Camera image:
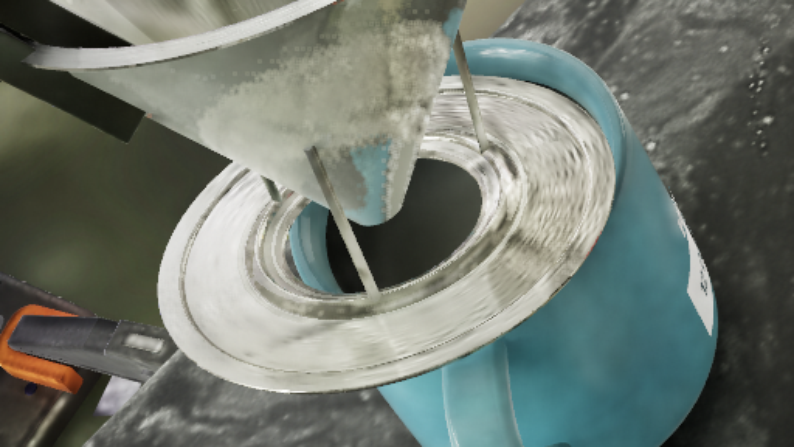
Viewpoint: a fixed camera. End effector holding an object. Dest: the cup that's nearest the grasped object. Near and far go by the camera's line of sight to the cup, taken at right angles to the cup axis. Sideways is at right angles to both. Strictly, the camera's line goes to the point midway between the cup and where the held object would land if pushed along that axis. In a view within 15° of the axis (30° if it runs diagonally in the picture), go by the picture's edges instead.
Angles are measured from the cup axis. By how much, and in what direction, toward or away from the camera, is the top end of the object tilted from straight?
12° away from the camera
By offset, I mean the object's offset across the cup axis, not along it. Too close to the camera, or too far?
Too close.
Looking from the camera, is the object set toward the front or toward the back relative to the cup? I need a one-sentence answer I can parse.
It is set toward the front.
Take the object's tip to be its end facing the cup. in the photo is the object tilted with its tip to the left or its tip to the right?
left
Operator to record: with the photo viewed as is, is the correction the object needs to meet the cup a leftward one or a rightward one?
Rightward
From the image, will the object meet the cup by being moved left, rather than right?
No
